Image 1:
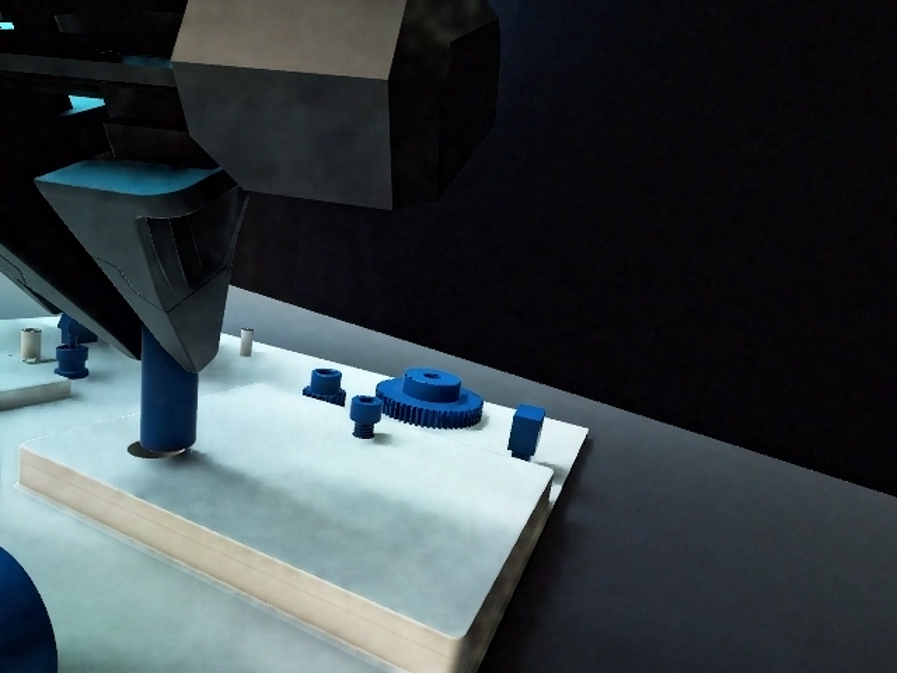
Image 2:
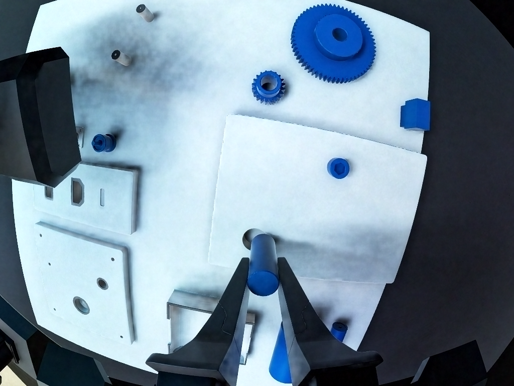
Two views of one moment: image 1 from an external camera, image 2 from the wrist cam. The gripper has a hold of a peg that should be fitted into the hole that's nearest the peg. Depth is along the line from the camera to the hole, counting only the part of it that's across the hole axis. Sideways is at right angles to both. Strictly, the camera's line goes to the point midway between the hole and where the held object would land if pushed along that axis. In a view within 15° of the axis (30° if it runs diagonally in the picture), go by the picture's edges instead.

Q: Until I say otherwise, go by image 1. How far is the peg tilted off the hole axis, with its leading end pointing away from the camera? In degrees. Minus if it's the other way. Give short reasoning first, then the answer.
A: Leading end at [168, 442]
20 mm back along its center line: [170, 383]
If it were straight, that would be at [172, 383]
The difference has a component of 0.5 px nearer to the camera
At about 0.93 px/mm, that's 0.5 / 0.93 = 0.5 mm
Its tail end leans asin(0.5 / 20) = 1° that way, so its leading end points further from the camera
Answer: +1

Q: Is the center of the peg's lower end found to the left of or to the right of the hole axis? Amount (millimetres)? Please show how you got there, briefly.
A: Leading end at [168, 442], hole at [157, 447]
Gap along the axis ≈ 3.7 mm
Pushed straight in, it lands at [168, 453]
Its miss has a component of 11.1 px to the right
Scale that way ≈ 3.48 px/mm
Offset = 11.1 / 3.48 = 3.2 mm
Answer: Right, 3.2 mm

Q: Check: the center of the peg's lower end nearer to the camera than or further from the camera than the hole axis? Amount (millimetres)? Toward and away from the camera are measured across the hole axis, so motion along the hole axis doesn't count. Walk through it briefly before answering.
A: Image 1: leading end at [168, 442], hole at [157, 447]
Image 2: leading end at [263, 244], hole at [254, 239]
Let g be the gap along the axis, d the offset away from image 1's camera, and s the offset to the right in image 1
s ≈ 3.2 mm
In image 1 it looks 1.4 mm out along the axis: 0.92 g + 0.39 d = 1.4
In image 2 it looks 2.7 mm out along the axis: 0.36 g - 0.67 d - 0.65 s = 2.7
Solving: g = 3.7 mm, d = -5.1 mm
Answer: Nearer, 5.1 mm
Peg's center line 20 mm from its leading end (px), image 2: [263, 257]
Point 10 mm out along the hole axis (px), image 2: [254, 245]
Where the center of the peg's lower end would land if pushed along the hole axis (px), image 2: [263, 242]
